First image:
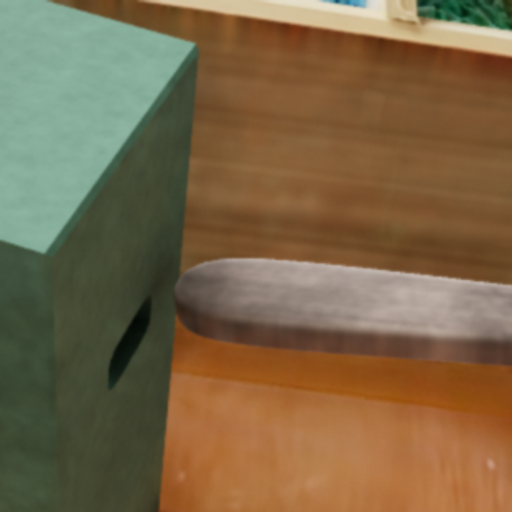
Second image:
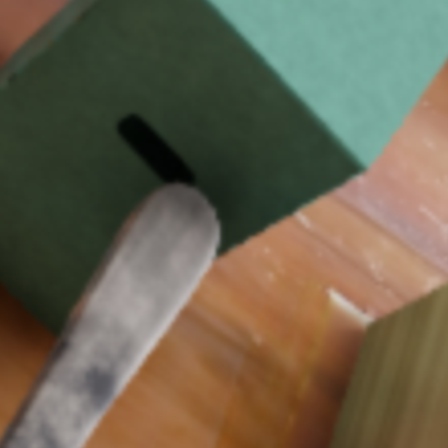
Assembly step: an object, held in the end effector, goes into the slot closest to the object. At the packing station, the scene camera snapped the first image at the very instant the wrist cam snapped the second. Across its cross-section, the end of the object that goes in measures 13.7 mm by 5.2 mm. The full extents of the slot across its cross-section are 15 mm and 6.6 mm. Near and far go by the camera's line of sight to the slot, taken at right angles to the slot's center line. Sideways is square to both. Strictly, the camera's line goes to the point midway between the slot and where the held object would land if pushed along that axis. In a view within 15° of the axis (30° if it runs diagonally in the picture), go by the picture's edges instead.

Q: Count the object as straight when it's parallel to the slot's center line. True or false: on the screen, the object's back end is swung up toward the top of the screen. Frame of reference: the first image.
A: True
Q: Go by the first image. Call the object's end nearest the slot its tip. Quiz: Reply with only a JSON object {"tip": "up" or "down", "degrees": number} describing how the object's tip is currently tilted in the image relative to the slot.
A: {"tip": "down", "degrees": 10}
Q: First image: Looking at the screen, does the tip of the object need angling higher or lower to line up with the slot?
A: Higher
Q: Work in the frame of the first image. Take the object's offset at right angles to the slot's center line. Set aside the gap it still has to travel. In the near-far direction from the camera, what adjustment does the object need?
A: Move it nearer the camera.
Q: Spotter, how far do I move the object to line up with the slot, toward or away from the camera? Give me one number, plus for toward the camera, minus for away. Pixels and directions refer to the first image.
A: +5 mm
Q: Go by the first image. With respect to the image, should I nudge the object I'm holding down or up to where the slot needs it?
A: down
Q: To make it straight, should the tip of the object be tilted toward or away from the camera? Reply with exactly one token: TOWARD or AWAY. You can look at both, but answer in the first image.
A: TOWARD
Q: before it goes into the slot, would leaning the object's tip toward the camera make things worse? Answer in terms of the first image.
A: no
